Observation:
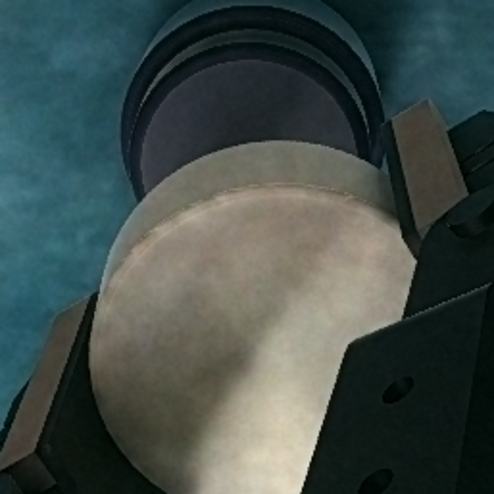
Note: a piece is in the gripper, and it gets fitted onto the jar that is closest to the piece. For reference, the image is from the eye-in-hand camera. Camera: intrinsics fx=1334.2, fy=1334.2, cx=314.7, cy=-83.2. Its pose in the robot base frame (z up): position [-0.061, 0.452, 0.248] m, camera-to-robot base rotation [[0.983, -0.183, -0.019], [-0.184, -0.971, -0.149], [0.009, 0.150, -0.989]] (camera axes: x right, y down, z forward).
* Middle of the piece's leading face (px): (277, 302)
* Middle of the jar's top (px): (249, 165)
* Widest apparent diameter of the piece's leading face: 351 px
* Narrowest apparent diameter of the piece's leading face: 316 px
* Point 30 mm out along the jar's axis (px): (239, 250)
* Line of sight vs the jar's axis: 19°

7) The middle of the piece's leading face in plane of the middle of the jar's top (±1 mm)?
No
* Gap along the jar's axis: 35.8 mm
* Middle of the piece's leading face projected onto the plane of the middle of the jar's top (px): (282, 191)
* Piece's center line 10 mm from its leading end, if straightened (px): (275, 342)
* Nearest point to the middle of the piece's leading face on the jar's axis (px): (236, 270)

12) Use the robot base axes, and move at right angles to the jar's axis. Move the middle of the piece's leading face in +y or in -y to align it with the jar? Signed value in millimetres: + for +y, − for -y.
+4.6

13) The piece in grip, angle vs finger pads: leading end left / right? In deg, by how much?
0°

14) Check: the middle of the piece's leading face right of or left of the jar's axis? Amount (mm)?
Right, 4.9 mm

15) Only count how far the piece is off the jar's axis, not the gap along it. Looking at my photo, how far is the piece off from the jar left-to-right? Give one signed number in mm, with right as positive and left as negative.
+4.9 mm

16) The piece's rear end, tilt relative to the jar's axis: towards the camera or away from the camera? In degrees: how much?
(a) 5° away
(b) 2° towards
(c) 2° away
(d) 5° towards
a

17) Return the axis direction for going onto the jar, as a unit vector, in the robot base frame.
[0.00, 0.00, -1.00]

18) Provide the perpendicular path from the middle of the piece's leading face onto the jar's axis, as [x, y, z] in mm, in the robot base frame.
[-3.8, 4.6, 0.0]

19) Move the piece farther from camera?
No

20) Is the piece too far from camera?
Yes
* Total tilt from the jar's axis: 5°
